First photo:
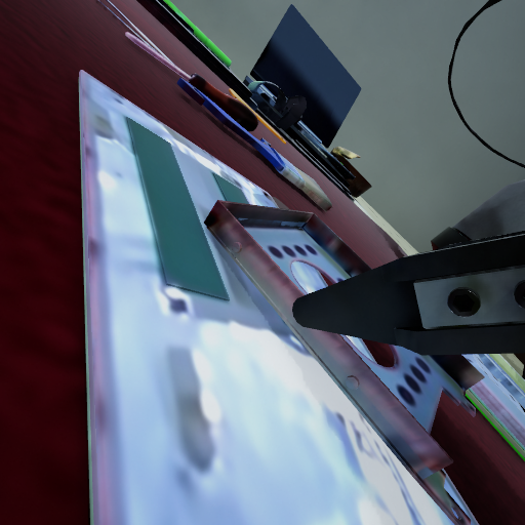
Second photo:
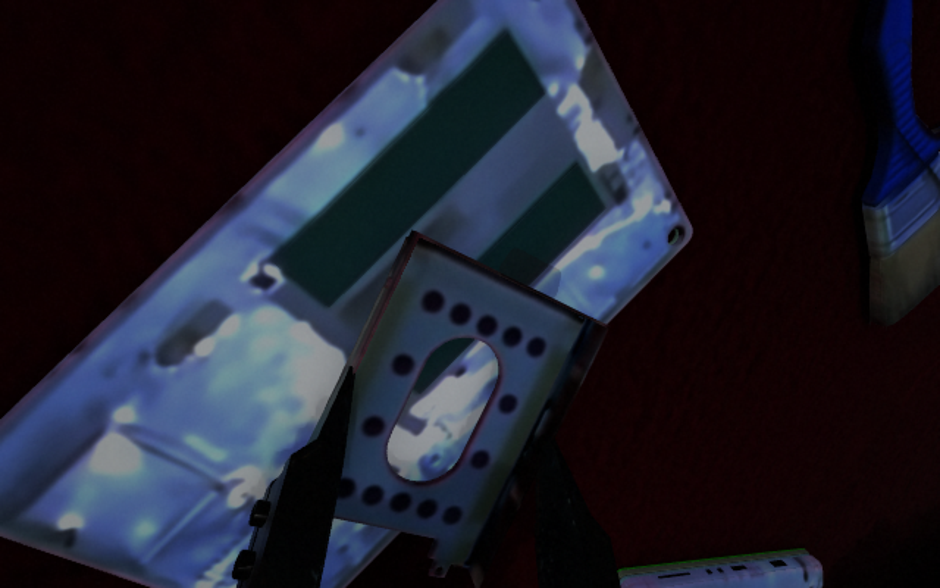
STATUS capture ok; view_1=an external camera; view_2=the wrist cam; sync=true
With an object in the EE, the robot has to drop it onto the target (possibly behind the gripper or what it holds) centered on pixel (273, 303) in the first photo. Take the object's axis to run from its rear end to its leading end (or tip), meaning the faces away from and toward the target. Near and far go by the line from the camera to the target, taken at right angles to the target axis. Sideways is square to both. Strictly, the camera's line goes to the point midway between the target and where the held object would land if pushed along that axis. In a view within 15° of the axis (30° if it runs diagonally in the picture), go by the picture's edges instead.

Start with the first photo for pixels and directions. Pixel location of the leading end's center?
(350,320)

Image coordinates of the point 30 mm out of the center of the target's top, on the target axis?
(339,245)

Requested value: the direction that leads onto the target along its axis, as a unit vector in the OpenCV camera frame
[-0.67, 0.65, 0.37]

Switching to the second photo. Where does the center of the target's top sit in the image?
(392,341)

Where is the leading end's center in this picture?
(438,424)

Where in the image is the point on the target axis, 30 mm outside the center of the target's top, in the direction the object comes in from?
(417,389)

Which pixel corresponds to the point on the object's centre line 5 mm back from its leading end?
(441,432)

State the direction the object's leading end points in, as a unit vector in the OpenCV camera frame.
[-0.31, -0.21, 0.93]

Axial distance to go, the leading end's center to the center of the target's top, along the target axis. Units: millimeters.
10.8 mm

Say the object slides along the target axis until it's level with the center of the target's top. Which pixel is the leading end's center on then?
(428,406)

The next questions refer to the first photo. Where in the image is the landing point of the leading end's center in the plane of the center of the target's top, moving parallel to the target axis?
(329,336)

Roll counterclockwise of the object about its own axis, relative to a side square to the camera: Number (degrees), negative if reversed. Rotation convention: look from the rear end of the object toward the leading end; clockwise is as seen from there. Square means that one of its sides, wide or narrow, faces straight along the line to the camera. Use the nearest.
-5.0

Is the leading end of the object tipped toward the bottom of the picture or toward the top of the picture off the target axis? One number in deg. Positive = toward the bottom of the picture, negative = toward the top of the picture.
6.2

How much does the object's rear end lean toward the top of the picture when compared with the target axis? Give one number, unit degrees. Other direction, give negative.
6.2

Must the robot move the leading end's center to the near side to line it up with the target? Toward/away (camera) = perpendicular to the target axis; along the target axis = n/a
Yes

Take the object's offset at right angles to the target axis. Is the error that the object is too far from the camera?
Yes

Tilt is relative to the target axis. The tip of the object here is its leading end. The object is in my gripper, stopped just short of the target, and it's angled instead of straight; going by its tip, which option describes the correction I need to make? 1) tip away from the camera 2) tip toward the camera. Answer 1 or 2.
2

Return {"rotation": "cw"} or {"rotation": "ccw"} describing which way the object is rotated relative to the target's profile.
{"rotation": "ccw"}

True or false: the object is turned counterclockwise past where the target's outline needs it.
True

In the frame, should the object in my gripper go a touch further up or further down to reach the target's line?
up

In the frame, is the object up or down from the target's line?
It's down from the line in the frame.

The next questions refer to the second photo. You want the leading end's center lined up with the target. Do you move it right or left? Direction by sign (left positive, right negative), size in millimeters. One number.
0.4
